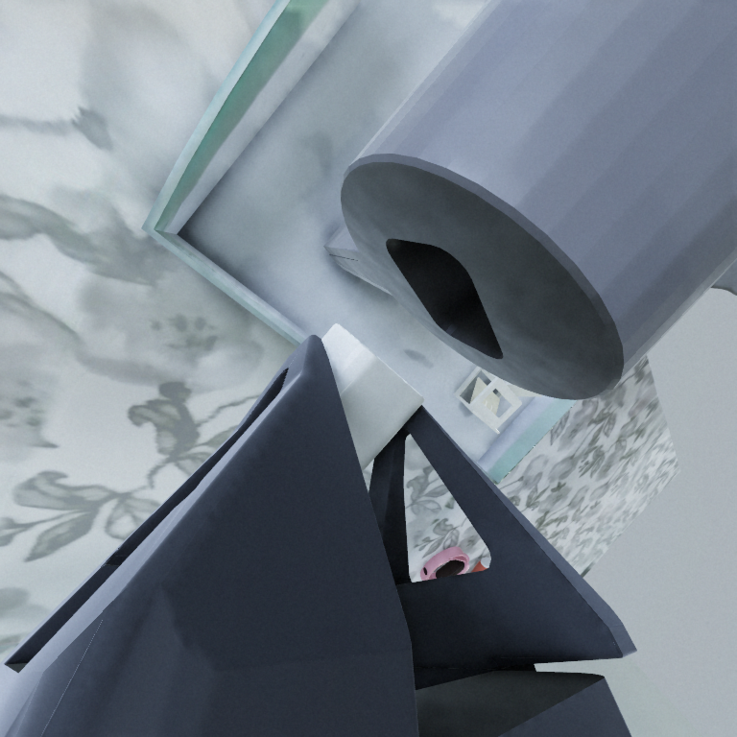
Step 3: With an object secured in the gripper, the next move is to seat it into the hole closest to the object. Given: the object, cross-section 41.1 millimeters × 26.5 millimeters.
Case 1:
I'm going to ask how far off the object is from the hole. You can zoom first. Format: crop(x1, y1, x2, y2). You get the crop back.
crop(250, 180, 520, 450)
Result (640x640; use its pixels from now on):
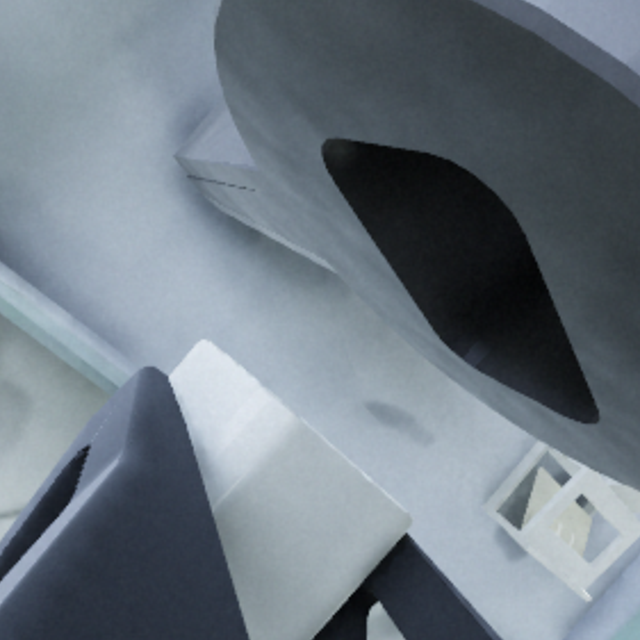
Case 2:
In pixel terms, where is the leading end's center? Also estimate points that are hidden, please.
x=314, y=431
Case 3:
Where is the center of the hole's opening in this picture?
x=465, y=295
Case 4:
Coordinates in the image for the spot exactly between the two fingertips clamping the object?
x=252, y=465
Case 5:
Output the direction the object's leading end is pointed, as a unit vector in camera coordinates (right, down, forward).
[0.65, -0.76, -0.04]
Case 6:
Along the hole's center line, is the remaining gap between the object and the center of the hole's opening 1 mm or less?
No
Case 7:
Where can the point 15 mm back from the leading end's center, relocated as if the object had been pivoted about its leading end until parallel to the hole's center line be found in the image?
x=249, y=503
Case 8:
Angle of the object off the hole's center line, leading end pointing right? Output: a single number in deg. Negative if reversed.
-1
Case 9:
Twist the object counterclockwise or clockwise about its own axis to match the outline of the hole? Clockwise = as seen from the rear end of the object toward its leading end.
Clockwise
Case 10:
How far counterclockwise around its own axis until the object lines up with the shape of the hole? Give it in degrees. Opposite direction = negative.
-3
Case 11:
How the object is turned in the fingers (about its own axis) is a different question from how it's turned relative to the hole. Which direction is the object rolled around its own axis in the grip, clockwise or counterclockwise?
Clockwise
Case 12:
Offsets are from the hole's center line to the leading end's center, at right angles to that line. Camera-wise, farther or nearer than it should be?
Farther
